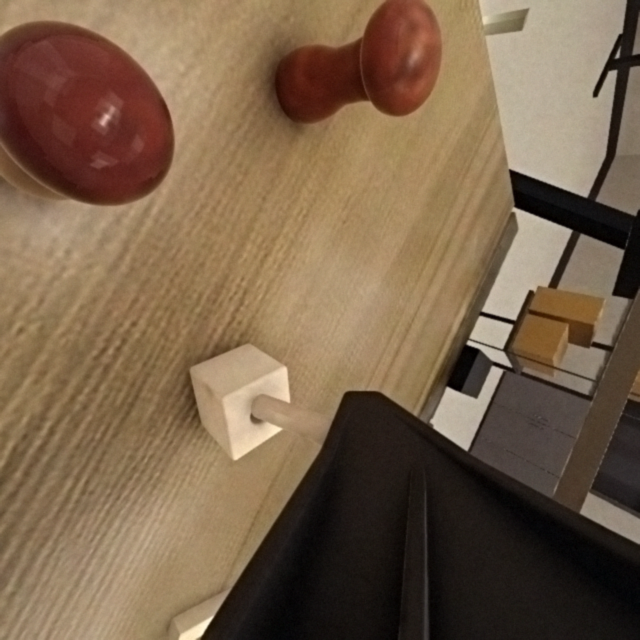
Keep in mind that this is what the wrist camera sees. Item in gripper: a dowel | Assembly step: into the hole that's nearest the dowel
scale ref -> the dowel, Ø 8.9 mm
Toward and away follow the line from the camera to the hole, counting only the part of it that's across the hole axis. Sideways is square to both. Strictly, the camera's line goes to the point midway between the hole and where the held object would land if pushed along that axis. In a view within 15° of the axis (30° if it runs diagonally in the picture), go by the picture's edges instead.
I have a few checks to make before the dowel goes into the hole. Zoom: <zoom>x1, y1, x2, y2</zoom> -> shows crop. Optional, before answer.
<zoom>210, 360, 340, 490</zoom>
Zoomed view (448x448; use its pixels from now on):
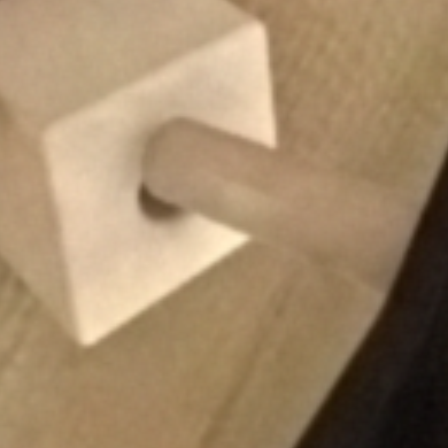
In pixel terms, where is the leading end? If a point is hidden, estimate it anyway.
(171,156)
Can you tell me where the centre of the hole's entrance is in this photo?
(180,184)
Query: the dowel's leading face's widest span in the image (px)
85 px
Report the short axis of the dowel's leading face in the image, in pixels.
56 px
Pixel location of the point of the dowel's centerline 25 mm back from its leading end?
(349,225)
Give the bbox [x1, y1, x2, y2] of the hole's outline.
[141, 142, 217, 226]
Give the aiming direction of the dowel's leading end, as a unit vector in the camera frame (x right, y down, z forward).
[-0.79, -0.10, 0.60]
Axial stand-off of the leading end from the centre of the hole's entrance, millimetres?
1.4 mm
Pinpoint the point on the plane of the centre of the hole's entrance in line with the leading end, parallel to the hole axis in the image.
(163,150)
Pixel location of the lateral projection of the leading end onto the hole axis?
(187,190)
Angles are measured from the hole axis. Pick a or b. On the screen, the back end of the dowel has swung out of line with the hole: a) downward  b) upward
b
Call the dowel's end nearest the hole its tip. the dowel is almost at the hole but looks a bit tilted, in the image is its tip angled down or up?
its tip is angled down.
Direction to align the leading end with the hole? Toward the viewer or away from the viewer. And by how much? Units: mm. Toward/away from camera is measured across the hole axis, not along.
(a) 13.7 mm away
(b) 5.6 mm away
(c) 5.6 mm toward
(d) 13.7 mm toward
b
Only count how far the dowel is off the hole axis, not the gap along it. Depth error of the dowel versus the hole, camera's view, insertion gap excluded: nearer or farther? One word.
nearer
